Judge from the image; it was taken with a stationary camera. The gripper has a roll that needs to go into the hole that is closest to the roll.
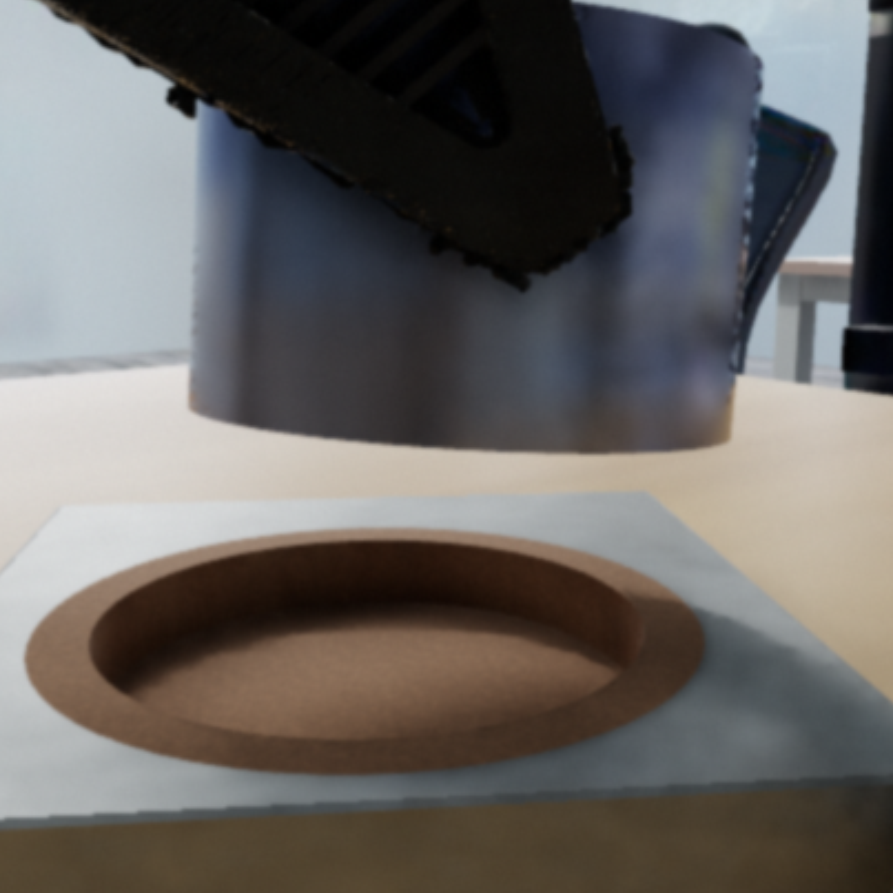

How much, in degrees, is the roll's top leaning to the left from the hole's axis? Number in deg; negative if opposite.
-3
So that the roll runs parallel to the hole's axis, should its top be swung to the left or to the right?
left
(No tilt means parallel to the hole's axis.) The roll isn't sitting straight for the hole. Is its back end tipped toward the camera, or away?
Away
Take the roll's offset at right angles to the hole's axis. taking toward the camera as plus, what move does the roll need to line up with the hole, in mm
+5.8 mm
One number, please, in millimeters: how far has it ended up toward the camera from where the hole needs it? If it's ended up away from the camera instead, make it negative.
-5.8 mm
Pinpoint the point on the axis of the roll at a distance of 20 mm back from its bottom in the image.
(466, 288)
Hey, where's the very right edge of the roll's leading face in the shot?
(720, 430)
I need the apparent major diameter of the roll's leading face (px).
543
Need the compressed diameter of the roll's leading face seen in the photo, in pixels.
55
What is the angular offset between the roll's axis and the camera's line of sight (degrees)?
84
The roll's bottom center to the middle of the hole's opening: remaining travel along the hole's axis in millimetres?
31.0 mm
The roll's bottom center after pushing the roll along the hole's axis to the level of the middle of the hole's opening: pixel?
(458, 603)
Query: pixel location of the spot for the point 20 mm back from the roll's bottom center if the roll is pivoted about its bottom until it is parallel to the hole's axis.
(458, 288)
